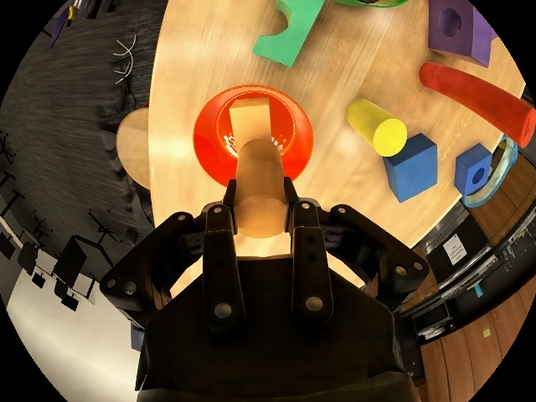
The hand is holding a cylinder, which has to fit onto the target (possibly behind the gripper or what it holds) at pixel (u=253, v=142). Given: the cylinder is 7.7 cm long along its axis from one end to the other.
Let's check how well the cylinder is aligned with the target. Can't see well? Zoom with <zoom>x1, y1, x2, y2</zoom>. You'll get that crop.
<zoom>160, 80, 330, 250</zoom>
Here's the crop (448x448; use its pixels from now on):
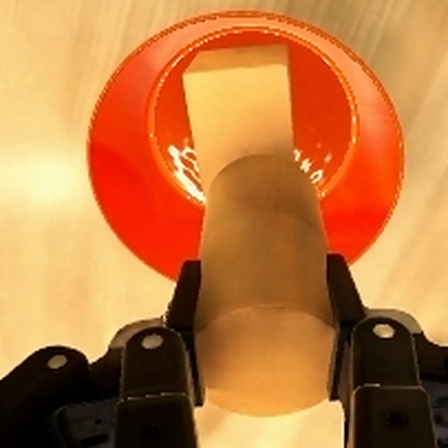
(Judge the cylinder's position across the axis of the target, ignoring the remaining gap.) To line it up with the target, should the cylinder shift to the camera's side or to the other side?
the camera's side
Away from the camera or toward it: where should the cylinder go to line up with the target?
Toward it
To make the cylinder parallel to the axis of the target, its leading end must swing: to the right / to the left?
right
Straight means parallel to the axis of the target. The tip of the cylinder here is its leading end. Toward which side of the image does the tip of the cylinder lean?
Left
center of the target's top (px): (245, 164)
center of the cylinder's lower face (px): (262, 203)
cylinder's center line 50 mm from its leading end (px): (266, 294)
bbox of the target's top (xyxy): [181, 64, 300, 249]
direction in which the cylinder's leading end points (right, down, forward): [-0.06, -0.66, 0.75]
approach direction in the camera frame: [0.01, -0.66, 0.75]
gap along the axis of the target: 23.7 mm
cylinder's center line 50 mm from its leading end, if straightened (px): (254, 295)
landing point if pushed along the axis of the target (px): (265, 174)
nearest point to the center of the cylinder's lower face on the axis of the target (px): (240, 193)
